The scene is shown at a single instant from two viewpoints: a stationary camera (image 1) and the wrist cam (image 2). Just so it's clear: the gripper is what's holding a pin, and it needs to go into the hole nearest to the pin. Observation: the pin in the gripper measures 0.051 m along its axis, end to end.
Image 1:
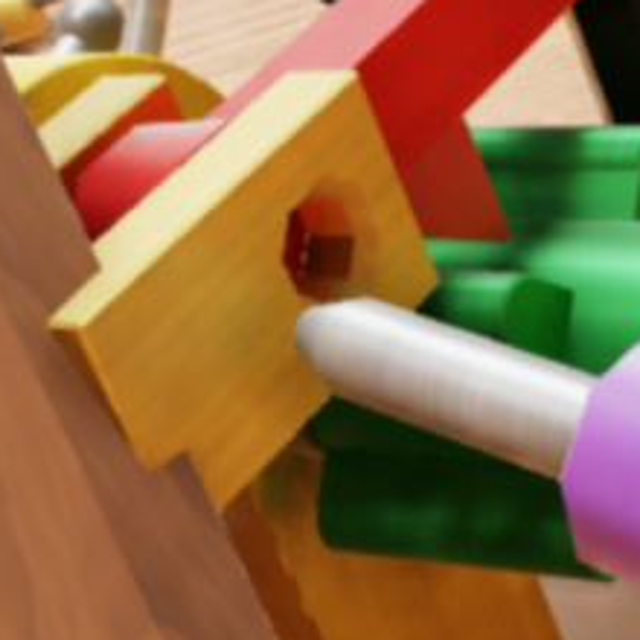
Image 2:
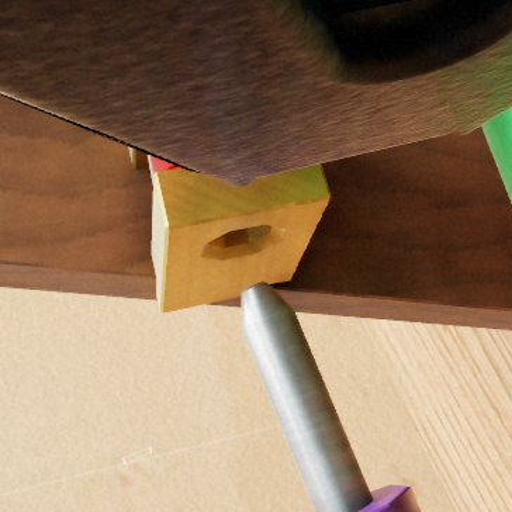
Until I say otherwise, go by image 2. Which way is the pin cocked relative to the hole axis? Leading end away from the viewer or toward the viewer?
Toward
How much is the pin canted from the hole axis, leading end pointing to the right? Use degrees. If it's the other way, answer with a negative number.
-8
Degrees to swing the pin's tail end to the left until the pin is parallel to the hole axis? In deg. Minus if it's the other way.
8
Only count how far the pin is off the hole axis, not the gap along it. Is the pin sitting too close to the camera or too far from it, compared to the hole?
Too far
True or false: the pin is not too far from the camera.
False
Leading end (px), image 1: (307, 330)
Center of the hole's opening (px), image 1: (331, 247)
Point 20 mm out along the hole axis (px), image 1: (597, 254)
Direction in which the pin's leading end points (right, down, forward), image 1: [-0.76, -0.25, 0.60]
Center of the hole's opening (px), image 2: (242, 242)
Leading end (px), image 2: (253, 285)
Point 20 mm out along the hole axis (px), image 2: (293, 440)
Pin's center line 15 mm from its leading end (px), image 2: (308, 418)
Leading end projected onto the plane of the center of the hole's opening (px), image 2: (247, 262)
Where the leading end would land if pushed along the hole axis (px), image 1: (274, 328)
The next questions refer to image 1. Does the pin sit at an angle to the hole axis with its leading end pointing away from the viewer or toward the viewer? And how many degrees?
1 deg away
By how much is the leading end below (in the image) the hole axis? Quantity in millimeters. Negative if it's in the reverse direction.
5.1
